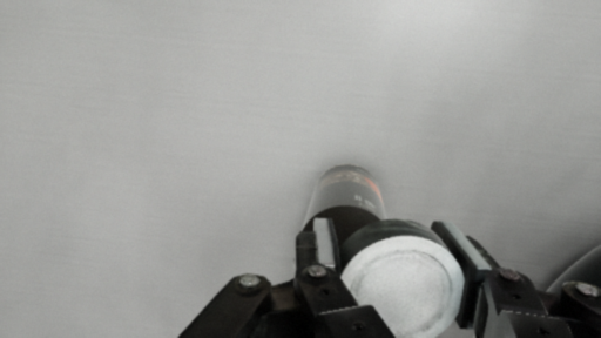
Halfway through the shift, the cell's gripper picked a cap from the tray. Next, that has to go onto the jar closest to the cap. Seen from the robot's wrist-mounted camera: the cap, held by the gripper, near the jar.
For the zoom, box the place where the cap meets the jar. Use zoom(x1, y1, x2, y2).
zoom(240, 18, 560, 338)
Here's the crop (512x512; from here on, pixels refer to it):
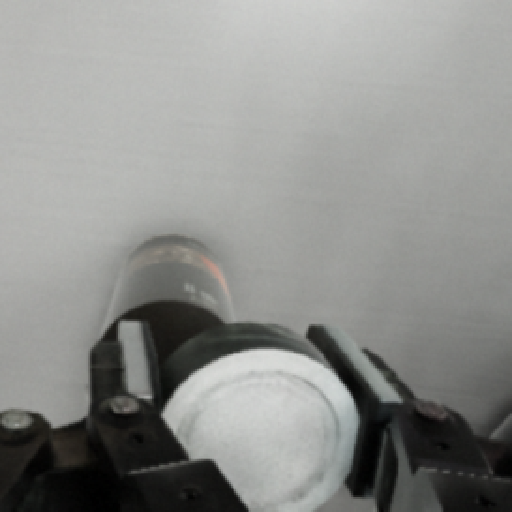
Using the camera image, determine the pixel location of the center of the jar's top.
(169, 374)
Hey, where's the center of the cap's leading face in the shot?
(241, 409)
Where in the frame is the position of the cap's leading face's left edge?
(146, 421)
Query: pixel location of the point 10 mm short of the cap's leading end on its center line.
(253, 436)
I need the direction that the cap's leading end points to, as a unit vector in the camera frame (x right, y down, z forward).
[-0.04, -0.32, 0.95]
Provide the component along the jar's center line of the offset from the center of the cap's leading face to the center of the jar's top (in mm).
33.2
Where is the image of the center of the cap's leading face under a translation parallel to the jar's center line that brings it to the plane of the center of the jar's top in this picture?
(230, 352)
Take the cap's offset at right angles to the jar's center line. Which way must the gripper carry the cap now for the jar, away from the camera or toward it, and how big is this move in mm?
Away from the camera, 4.9 mm.
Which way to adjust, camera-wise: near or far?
Far.
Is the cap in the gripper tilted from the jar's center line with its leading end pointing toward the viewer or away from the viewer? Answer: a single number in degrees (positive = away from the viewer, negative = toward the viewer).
-8
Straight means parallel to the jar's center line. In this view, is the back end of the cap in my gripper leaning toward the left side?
No
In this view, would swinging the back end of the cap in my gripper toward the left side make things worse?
No
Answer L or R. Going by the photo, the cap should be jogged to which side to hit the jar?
L
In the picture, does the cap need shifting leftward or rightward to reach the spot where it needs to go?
It needs shifting leftward.
